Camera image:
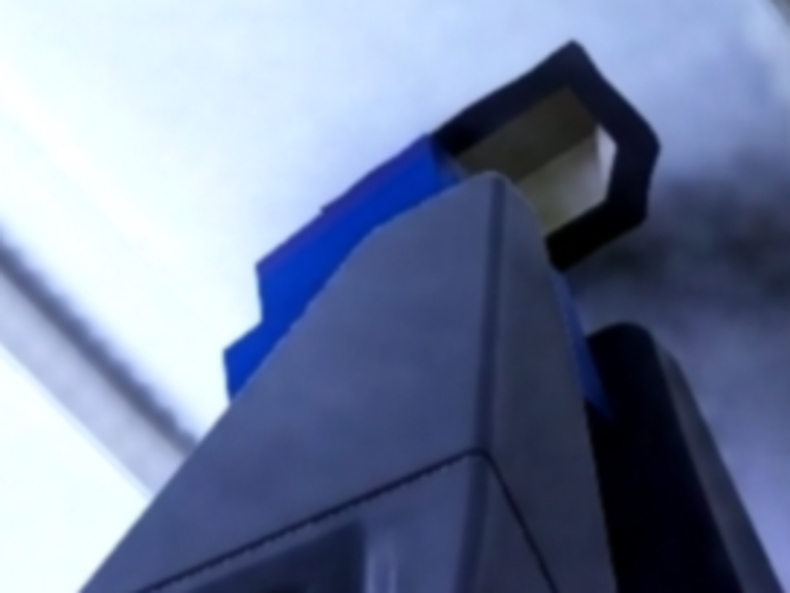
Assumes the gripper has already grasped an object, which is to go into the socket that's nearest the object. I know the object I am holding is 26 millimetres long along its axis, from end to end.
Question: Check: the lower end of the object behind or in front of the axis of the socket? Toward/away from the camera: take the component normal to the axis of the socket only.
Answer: behind

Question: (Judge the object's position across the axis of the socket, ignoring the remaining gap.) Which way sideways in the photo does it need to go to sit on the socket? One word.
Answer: right

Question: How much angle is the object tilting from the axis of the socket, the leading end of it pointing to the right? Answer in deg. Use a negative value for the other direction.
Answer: -10.2

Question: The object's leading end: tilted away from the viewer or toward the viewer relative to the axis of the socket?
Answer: toward

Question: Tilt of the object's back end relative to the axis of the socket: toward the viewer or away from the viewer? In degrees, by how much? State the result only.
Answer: away, 4.0°
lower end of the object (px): [373, 231]
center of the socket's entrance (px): [504, 198]
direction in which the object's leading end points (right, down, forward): [-0.06, -0.54, 0.84]
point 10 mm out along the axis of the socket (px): [506, 269]
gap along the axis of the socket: 3.1 mm
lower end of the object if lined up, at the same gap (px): [504, 219]
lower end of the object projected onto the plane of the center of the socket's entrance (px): [375, 209]
